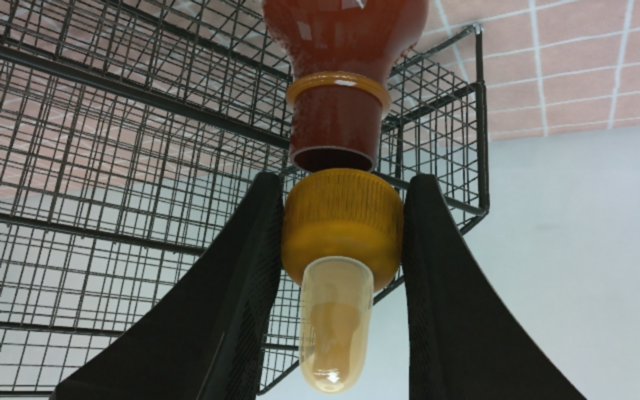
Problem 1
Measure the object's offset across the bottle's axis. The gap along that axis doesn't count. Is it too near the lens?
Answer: No
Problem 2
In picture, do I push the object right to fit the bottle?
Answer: No
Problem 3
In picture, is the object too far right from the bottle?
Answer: Yes
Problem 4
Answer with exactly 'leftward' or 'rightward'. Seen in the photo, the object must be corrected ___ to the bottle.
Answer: leftward
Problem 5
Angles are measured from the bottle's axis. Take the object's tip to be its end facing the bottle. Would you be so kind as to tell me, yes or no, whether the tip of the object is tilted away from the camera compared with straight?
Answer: Yes
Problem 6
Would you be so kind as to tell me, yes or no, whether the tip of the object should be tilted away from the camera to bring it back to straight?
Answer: No
